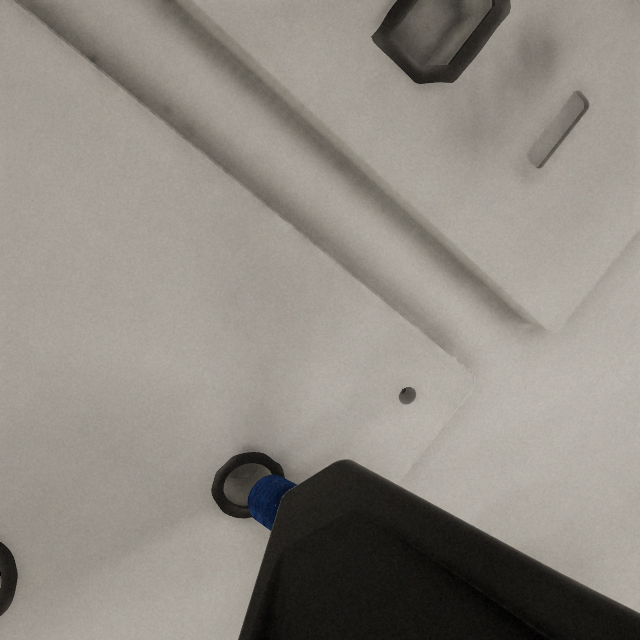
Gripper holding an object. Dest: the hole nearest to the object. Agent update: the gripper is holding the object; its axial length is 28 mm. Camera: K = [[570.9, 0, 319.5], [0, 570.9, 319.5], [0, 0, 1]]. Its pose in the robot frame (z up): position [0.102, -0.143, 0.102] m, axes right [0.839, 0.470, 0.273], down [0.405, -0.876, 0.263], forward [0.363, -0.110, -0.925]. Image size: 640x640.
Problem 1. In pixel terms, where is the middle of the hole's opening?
[249, 486]
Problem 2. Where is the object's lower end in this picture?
[268, 498]
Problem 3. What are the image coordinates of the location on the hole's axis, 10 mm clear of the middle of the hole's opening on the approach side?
[259, 520]
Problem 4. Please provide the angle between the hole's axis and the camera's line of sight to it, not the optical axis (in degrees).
33
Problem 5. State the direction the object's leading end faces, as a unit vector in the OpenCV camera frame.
[-0.50, 0.05, 0.87]
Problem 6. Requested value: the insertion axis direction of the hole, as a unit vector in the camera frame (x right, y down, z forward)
[-0.27, -0.26, 0.93]
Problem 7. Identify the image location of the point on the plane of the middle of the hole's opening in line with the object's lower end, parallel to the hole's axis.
[264, 486]
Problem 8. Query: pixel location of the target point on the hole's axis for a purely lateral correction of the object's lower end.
[252, 498]
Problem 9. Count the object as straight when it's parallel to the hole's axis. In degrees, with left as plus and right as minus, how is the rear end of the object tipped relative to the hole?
-18°
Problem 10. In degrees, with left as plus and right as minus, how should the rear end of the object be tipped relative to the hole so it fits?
+18°
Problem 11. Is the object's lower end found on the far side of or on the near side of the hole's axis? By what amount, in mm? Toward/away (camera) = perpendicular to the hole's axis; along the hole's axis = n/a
1.2 mm to the far side
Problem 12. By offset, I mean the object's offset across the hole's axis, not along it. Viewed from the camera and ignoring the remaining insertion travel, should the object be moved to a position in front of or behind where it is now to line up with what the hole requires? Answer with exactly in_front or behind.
in_front
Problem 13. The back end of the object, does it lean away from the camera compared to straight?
No
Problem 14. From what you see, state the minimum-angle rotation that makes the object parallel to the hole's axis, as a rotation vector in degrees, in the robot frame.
[22, -5, 0]
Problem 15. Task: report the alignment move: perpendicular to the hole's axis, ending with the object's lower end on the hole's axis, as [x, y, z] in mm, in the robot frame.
[-2.6, -0.8, 0.0]
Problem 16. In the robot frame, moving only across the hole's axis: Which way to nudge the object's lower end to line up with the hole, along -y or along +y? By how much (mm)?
0.8 mm -y
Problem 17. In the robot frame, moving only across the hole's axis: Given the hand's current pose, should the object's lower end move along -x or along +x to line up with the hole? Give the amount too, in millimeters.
2.6 mm -x
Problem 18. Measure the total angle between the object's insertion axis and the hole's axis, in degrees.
22
